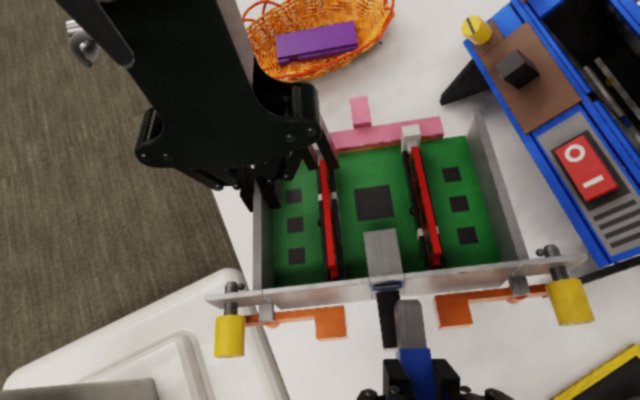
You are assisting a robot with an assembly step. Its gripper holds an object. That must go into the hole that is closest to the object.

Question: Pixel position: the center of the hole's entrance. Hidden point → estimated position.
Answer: (387, 286)

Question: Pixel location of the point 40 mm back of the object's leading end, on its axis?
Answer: (416, 390)

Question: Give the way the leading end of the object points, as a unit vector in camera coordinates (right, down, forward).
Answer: [-0.01, -0.88, 0.48]

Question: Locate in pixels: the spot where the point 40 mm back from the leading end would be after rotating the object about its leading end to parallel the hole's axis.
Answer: (421, 390)

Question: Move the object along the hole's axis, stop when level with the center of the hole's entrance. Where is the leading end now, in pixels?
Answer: (404, 285)

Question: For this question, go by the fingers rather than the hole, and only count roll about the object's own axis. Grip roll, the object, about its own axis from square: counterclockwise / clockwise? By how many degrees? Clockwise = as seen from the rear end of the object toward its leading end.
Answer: counterclockwise, 0.5°

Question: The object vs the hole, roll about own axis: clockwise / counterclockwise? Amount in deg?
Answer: clockwise, 8.9°

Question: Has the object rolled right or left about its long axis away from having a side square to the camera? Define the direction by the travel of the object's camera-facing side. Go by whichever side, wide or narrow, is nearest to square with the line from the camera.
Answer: right

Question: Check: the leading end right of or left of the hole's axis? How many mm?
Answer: right, 8 mm

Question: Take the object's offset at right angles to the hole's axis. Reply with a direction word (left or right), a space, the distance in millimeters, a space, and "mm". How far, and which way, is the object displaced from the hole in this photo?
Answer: right 8 mm

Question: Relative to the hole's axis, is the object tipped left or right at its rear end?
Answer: left

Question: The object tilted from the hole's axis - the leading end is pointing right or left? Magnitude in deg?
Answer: right, 3.0°
